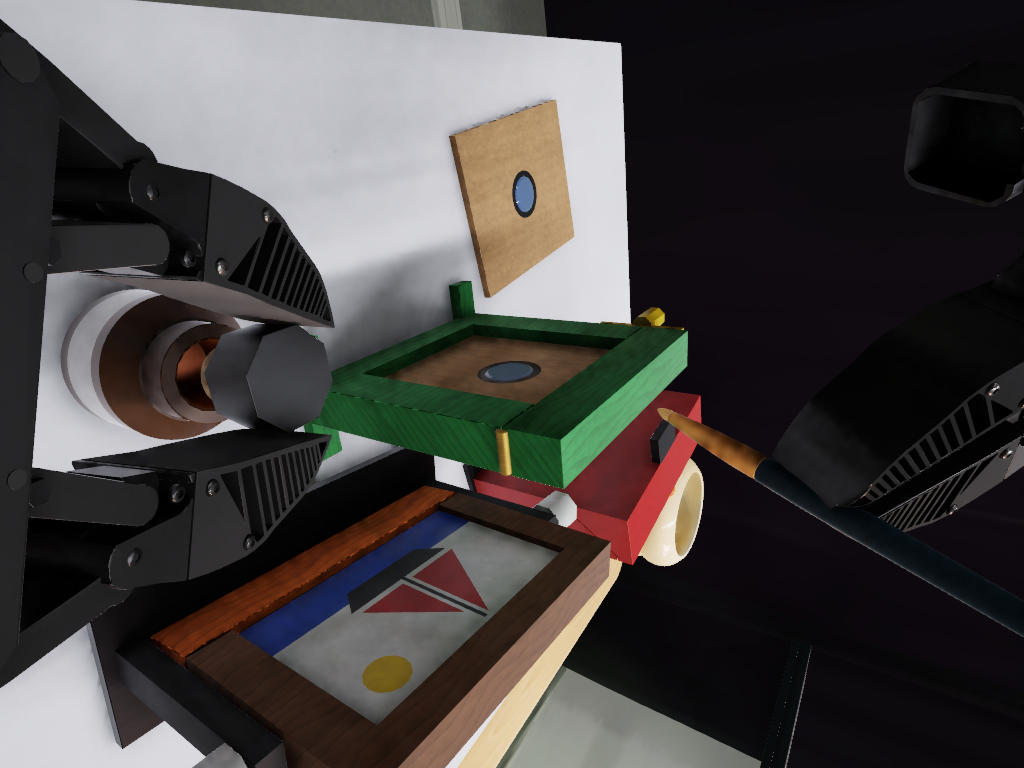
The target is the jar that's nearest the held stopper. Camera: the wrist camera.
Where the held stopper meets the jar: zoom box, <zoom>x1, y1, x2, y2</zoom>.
<zoom>120, 290, 320, 490</zoom>
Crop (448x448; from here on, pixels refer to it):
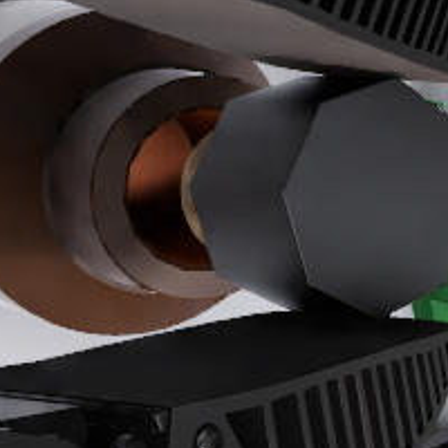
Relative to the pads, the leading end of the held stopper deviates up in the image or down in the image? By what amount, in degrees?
0°
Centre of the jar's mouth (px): (210, 188)
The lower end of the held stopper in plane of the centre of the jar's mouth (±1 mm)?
No
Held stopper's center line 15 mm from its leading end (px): (315, 194)
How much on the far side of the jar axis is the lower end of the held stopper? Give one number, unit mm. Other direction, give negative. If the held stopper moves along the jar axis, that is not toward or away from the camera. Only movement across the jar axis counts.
-3
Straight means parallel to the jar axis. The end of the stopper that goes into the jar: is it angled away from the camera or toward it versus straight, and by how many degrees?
Toward the camera, 4°
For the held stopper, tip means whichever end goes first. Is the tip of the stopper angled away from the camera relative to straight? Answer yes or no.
no
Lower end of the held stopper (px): (242, 190)
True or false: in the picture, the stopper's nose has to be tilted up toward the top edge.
True
